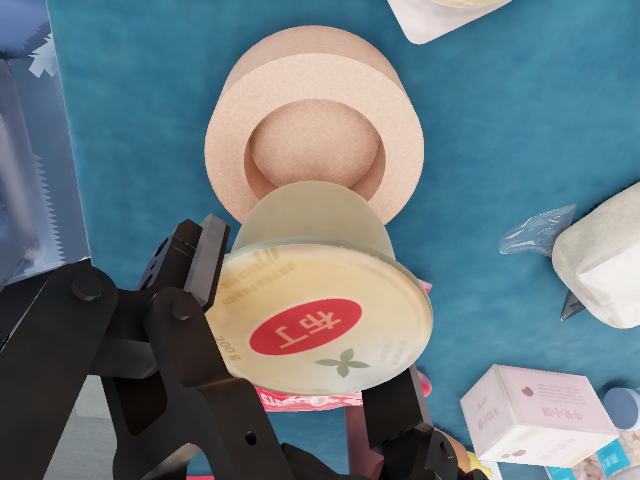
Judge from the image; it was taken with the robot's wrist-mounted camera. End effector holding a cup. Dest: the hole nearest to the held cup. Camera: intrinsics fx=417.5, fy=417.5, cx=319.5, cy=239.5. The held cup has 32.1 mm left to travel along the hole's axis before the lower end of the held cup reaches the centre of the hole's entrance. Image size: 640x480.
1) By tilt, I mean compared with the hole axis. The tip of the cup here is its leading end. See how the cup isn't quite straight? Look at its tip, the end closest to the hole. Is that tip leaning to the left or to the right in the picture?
Right
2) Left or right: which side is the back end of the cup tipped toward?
Left
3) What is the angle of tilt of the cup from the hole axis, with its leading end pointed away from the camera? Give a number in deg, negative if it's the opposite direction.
0
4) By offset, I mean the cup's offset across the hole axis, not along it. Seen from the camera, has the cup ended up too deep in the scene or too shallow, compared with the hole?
Too deep
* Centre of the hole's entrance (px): (315, 167)
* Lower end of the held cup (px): (314, 234)
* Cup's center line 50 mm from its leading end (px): (309, 334)
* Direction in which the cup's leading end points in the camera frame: [0.02, -0.65, 0.76]
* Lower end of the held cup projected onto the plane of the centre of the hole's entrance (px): (313, 190)
